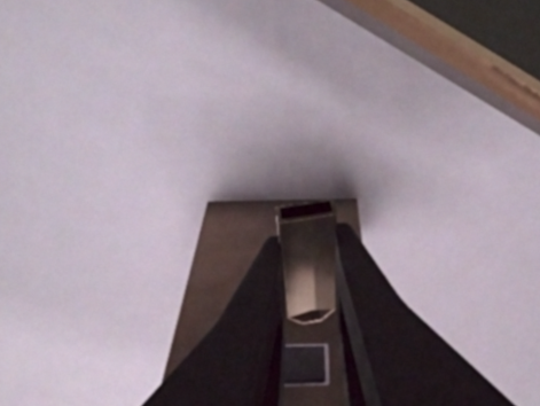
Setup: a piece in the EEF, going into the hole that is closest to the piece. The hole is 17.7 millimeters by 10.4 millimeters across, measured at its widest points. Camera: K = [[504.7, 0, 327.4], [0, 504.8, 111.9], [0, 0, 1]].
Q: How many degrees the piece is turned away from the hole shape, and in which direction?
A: 9° counterclockwise
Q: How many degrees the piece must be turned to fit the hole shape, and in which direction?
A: 9° clockwise
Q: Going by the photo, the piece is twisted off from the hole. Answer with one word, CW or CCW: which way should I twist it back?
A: CW
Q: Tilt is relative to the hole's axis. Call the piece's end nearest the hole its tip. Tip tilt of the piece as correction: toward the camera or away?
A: As correction, the tip should be tilted 5° toward the camera.
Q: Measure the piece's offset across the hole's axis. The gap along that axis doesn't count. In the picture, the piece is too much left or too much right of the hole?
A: Too much right
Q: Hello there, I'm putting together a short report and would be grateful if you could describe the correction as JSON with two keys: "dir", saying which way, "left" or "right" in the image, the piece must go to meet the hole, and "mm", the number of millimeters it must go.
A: {"dir": "left", "mm": 5.4}
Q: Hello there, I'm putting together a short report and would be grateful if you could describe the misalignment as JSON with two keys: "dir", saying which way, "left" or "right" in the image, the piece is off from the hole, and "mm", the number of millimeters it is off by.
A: {"dir": "right", "mm": 5.4}
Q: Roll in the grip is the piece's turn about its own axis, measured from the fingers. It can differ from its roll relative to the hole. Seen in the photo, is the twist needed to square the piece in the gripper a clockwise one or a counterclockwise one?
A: It's a clockwise twist.
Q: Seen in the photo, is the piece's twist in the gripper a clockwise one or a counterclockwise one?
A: It's a counterclockwise twist.
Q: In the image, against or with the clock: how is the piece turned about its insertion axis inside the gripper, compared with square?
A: against the clock
